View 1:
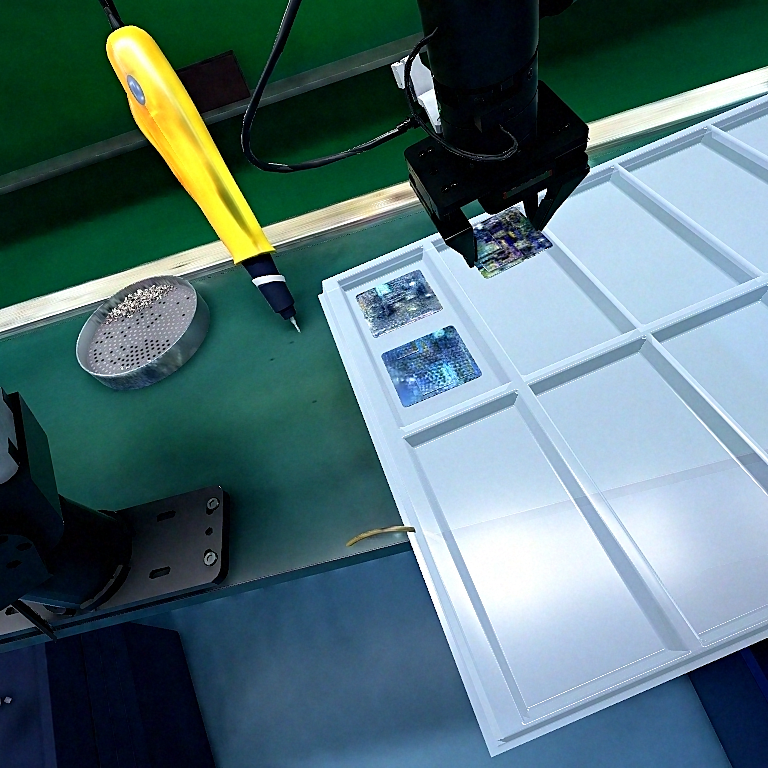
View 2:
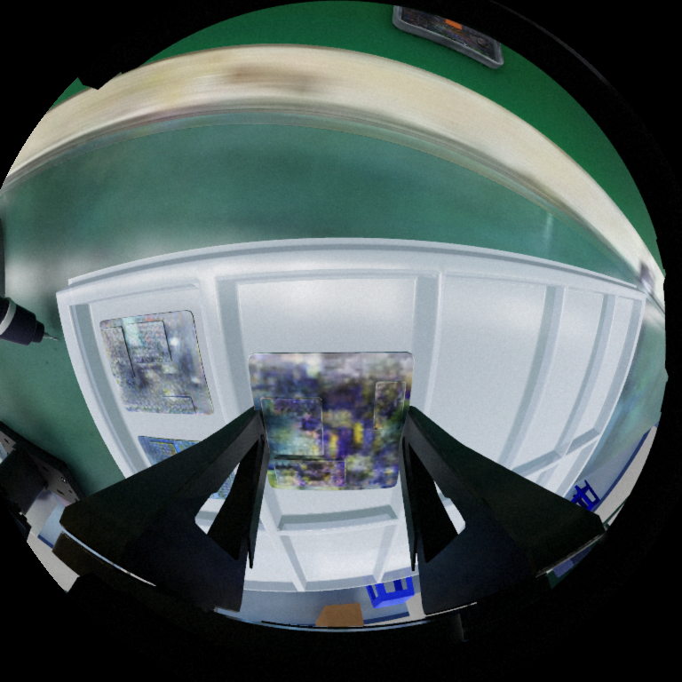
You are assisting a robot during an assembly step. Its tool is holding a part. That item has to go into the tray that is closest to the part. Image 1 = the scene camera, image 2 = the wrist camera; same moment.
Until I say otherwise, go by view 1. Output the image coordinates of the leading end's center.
(500, 241)
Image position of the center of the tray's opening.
(520, 278)
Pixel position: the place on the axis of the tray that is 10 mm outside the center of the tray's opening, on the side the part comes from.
(521, 269)
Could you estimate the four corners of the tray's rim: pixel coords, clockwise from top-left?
(430, 241), (519, 204), (638, 327), (522, 377)
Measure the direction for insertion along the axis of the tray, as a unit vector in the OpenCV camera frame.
[0.22, 0.54, 0.81]
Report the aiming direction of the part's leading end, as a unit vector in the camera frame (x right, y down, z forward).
[0.33, 0.55, 0.77]
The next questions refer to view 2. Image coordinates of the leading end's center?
(331, 433)
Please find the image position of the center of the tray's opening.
(335, 448)
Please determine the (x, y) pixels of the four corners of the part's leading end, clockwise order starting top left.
(247, 352), (414, 351), (396, 486), (270, 486)
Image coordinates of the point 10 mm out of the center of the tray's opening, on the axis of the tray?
(338, 462)
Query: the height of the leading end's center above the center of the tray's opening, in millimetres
21 mm
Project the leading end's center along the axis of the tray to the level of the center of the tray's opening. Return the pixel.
(327, 404)
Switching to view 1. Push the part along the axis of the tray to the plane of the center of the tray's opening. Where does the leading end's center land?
(501, 260)
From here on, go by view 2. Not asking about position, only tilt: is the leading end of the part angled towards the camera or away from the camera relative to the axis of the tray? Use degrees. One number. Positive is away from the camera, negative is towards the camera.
4
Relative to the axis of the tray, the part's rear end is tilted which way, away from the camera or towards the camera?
towards
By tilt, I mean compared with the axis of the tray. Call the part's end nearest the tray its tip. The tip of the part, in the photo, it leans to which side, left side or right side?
right
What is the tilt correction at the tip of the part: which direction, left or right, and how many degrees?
Left, 5°
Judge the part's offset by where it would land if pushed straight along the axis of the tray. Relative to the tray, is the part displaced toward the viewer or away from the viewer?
Toward the viewer
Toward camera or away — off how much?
28 mm toward the camera.
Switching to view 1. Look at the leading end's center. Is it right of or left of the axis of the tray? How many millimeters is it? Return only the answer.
left, 16 mm
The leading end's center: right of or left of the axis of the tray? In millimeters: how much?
left, 16 mm
